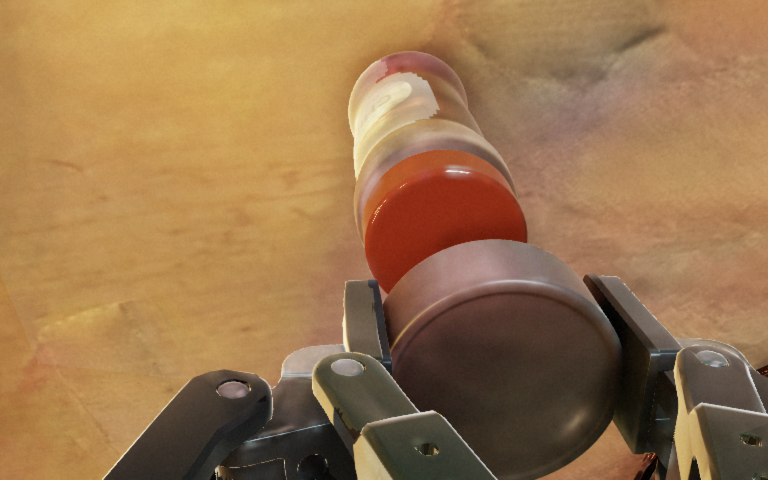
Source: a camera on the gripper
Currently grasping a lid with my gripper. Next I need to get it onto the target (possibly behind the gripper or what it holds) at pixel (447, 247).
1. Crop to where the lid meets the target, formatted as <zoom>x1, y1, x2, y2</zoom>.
<zoom>280, 10, 750, 480</zoom>
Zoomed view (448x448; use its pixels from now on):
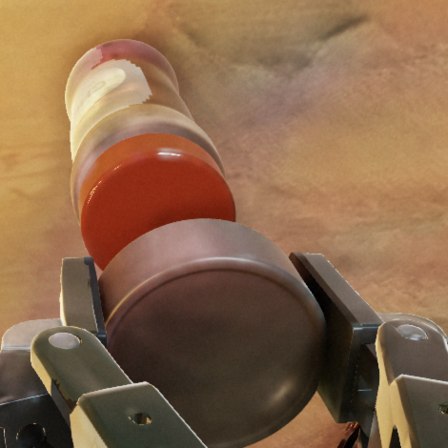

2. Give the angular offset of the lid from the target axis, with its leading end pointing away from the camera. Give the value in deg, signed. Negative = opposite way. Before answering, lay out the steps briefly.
If it were straight, the lid would be seen about 38° from end-on
It's seen about 34° from end-on
Its back end leans 38 - 34 = 4° closer to the camera, so its leading end points farther from the camera
Answer: 4

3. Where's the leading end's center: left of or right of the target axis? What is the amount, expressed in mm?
right, 2.2 mm

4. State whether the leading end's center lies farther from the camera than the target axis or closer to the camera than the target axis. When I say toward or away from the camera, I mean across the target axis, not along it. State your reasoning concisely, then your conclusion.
Leading end at (194, 315), target at (159, 226)
Gap along the axis ≈ 27.8 mm
Pushed straight on, it lands at (175, 252)
Its miss has a component of 29.8 px farther from the camera
Scale that way ≈ 3.26 px/mm
Offset = 29.8 / 3.26 = 9.1 mm
Answer: farther
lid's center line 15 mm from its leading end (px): (208, 353)
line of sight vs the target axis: 31°
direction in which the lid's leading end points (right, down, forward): [-0.07, -0.42, 0.91]
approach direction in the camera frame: [-0.06, -0.48, 0.87]
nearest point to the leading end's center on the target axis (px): (176, 286)
